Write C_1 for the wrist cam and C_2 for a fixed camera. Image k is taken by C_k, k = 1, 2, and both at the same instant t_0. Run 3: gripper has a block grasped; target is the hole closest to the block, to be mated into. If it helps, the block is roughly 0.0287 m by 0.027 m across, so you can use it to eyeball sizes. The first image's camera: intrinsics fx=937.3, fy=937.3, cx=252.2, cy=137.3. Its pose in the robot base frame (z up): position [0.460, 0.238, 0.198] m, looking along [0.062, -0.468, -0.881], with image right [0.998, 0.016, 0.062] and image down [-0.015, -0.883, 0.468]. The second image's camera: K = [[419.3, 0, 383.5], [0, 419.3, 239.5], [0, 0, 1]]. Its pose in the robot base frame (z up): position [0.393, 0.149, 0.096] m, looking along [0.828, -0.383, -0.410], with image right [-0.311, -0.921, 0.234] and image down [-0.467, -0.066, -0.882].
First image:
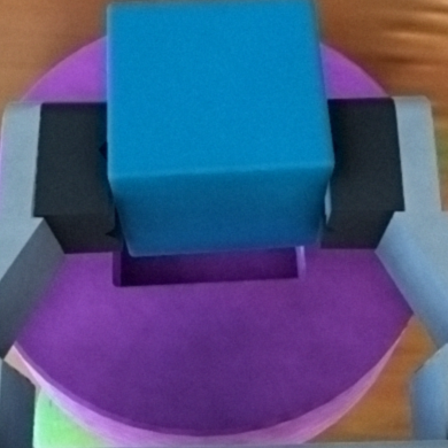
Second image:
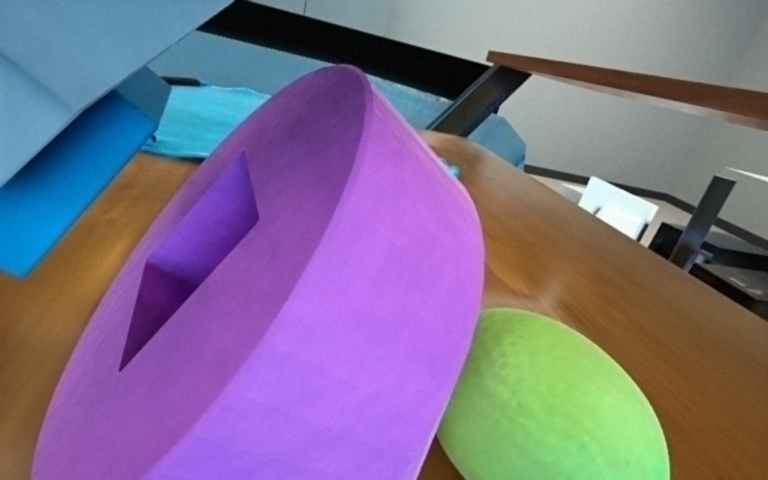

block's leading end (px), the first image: (219, 172)
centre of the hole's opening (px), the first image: (206, 199)
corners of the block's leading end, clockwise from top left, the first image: (127, 104), (300, 94), (317, 247), (129, 258)
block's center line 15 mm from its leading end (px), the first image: (217, 128)
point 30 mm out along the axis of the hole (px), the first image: (202, 112)
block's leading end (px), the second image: (110, 169)
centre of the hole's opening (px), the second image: (191, 244)
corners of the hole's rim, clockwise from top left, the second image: (244, 149), (260, 220), (117, 375), (146, 259)
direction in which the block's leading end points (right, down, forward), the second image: [0.62, 0.54, 0.57]
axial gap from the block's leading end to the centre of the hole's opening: 15.8 mm
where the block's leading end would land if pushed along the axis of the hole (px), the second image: (202, 226)
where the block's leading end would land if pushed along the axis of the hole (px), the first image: (219, 213)

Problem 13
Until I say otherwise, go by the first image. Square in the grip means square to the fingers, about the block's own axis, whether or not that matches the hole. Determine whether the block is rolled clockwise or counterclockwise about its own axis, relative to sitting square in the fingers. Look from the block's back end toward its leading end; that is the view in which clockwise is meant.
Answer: counterclockwise

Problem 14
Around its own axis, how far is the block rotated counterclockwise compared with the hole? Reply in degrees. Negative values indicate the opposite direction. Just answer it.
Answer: +1

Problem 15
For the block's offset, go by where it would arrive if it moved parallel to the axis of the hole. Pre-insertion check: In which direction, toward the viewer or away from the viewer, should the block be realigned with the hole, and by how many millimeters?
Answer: Away from the viewer, 2.9 mm

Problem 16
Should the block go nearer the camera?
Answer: No

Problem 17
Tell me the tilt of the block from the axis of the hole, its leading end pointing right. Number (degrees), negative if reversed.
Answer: 0

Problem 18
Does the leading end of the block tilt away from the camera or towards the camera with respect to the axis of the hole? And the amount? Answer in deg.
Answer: 1° away

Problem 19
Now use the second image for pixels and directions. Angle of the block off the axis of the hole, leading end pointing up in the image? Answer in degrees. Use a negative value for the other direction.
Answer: -1
